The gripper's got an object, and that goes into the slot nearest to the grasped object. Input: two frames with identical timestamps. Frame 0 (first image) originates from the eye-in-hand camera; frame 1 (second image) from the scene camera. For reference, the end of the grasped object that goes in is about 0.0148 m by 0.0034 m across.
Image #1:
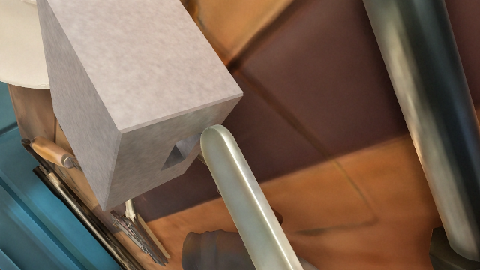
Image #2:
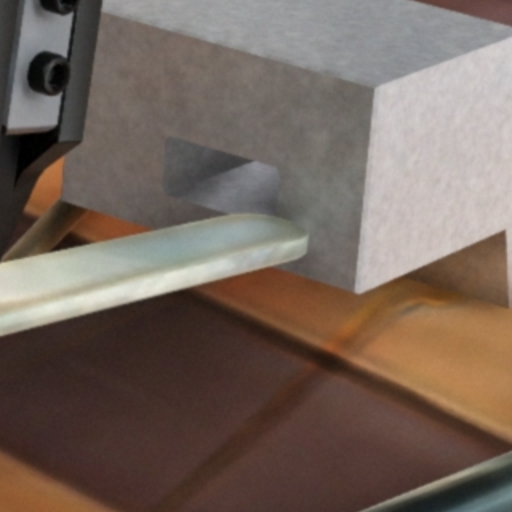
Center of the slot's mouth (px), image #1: (180, 152)
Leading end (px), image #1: (208, 128)
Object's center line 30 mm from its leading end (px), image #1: (259, 231)
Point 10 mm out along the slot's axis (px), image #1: (197, 180)
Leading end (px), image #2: (289, 230)
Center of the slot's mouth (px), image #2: (220, 180)
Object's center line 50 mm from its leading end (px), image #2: (61, 284)
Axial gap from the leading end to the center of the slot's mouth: 0.7 mm
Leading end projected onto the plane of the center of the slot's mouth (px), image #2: (291, 229)
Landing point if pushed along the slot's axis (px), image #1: (206, 126)

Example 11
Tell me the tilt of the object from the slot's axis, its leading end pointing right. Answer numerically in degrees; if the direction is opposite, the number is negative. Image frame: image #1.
5.5

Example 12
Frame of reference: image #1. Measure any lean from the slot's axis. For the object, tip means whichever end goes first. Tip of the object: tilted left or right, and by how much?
Right by 5.5°

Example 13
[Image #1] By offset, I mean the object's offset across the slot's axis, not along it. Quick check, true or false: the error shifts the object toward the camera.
True

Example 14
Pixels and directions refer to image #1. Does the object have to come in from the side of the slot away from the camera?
No

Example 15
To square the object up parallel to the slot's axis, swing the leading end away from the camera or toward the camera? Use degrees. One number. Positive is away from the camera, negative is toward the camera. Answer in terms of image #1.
2.4

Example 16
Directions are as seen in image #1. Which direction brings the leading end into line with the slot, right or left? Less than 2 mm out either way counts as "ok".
Left

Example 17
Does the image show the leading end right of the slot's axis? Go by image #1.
Yes

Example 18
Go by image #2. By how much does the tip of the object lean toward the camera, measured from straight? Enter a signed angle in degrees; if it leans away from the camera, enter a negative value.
2.2°

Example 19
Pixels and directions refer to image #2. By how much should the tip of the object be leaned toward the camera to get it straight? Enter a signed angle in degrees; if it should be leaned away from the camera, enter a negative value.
-2.2°
